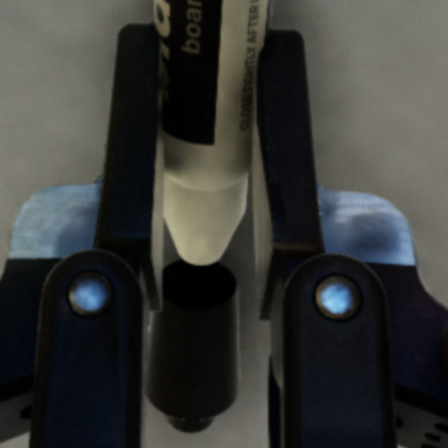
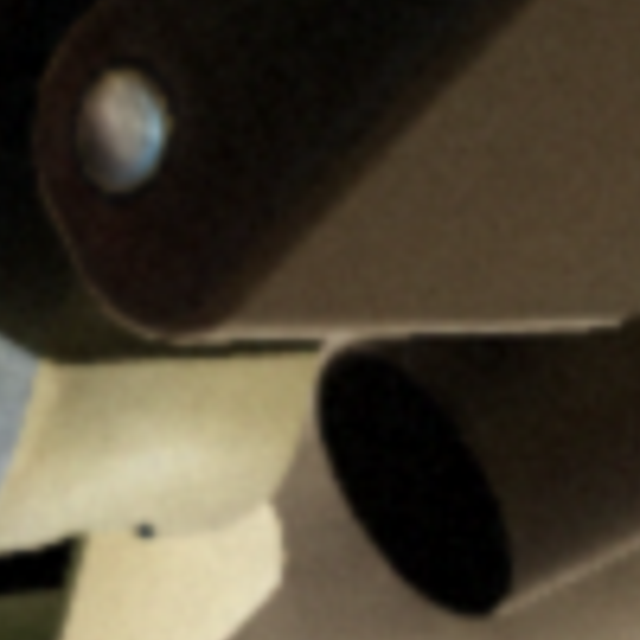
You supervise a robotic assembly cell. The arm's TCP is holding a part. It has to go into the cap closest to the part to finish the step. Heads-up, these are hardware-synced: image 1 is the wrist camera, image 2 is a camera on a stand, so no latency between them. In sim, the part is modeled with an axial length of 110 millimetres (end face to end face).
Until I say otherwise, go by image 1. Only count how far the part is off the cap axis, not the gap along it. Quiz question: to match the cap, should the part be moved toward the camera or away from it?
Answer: Away from it
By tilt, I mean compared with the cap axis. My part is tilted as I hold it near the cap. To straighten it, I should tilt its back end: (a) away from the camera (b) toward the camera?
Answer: a
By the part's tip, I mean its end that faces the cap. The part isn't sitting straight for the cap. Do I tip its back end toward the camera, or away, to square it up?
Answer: Away
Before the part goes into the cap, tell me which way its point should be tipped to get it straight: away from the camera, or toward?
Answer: Toward
